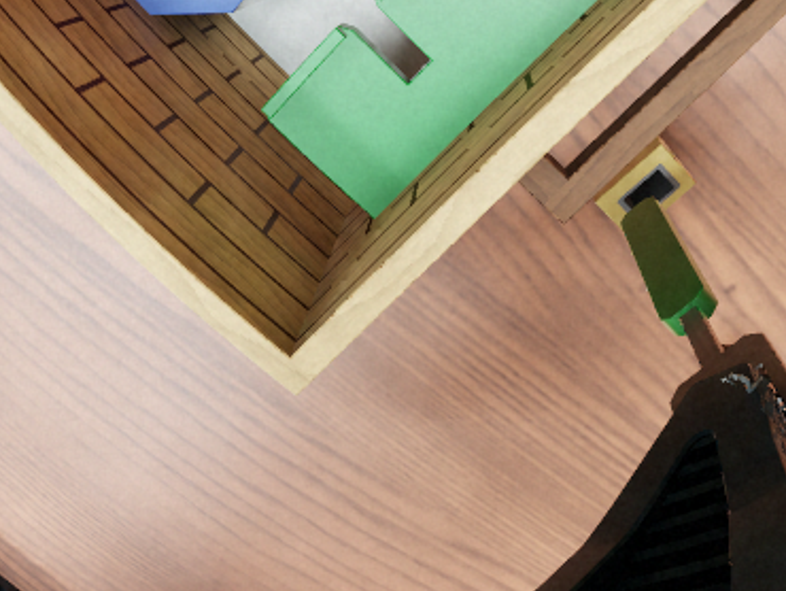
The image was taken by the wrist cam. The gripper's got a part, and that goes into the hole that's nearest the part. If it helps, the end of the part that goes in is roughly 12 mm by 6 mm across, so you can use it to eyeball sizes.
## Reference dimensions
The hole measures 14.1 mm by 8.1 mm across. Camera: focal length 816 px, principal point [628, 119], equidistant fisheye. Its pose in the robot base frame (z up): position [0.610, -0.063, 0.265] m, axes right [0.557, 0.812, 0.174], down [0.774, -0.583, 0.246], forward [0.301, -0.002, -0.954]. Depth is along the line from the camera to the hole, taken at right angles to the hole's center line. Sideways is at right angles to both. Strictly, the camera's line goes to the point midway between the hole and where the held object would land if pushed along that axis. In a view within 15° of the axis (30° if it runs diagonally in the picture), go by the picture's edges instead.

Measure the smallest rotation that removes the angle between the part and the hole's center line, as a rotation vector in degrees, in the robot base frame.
[-1, 1, 0]

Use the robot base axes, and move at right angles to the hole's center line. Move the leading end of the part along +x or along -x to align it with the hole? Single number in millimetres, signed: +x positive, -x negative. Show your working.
Move right ≈ 4.8 mm, along [0.12, 0.99, 0.00]
Move to the far side ≈ 2.2 mm, along [0.99, -0.12, 0.00]
x: 4.8 × 0.12 + 2.2 × 0.99 = 2.8 mm
=> 2.8

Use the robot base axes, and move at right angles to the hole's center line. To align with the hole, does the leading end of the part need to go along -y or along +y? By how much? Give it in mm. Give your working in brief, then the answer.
Move right ≈ 4.8 mm, along [0.12, 0.99, 0.00]
Move to the far side ≈ 2.2 mm, along [0.99, -0.12, 0.00]
y: 4.8 × 0.99 + 2.2 × -0.12 = 4.5 mm
=> +y, 4.5 mm

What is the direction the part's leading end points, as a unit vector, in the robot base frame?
[0.01, 0.01, -1.00]

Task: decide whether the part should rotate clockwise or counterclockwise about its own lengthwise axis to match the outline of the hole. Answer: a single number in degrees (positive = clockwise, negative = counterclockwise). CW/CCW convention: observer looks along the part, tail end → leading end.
-2

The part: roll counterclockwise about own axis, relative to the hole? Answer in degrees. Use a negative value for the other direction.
-2

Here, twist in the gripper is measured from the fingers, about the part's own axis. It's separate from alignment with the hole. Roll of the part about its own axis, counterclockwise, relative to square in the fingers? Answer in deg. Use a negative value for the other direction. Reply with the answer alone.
-1

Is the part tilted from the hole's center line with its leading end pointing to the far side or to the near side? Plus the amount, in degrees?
far side, 1 degree

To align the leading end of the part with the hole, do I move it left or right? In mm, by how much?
right, 4.8 mm

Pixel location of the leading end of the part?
[641, 213]

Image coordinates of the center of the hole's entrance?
[649, 193]

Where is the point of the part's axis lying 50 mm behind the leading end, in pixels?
[680, 292]

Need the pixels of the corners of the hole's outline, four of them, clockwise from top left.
[622, 200], [658, 168], [675, 187], [639, 218]

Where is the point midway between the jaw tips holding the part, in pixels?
[738, 404]

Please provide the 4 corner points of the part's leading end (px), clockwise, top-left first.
[620, 217], [648, 194], [661, 209], [634, 232]

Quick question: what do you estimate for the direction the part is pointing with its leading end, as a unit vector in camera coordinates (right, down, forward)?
[-0.16, -0.24, 0.96]

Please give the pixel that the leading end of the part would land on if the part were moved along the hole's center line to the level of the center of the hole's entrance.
[631, 195]
